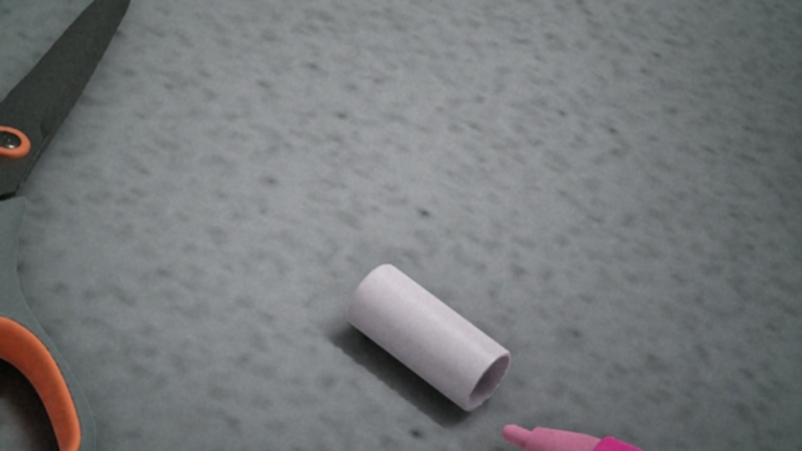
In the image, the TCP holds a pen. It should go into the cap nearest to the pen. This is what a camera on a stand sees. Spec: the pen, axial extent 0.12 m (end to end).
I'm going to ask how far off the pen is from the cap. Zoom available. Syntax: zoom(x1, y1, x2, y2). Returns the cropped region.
zoom(380, 241, 590, 451)
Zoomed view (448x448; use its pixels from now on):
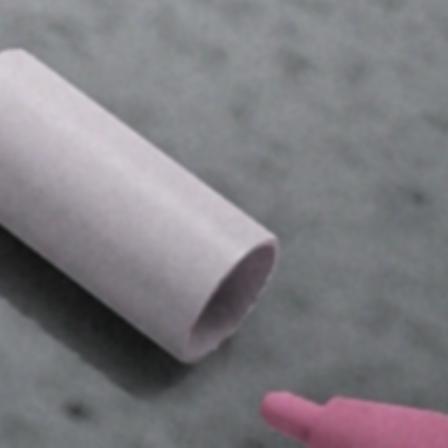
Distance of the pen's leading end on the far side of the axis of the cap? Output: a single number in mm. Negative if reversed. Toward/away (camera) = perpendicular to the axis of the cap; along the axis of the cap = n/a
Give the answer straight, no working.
-1
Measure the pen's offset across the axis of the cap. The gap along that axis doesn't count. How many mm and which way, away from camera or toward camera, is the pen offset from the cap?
1 mm toward the camera.
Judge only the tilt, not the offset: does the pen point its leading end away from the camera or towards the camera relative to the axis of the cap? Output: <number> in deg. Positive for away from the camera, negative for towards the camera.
7.2
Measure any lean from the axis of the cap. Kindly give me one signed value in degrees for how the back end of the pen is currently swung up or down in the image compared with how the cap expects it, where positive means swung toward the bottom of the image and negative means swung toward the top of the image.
-13.0°
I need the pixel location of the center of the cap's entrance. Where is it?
[231, 301]
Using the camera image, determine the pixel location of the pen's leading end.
[266, 404]
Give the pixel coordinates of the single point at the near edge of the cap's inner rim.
[215, 288]
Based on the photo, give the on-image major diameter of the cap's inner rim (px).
138 px
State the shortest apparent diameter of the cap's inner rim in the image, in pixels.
38 px
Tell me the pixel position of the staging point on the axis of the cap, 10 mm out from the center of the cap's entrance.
[306, 357]
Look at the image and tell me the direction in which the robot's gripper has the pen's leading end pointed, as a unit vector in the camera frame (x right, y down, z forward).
[-0.83, -0.32, 0.44]
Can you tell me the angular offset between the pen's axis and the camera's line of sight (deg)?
68.4 degrees
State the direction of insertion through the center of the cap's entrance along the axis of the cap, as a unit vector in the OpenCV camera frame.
[-0.76, -0.55, 0.35]
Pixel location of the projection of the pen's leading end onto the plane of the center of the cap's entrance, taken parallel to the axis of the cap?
[191, 348]
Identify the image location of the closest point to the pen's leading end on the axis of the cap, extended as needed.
[306, 357]
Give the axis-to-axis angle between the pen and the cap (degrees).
14.8 degrees
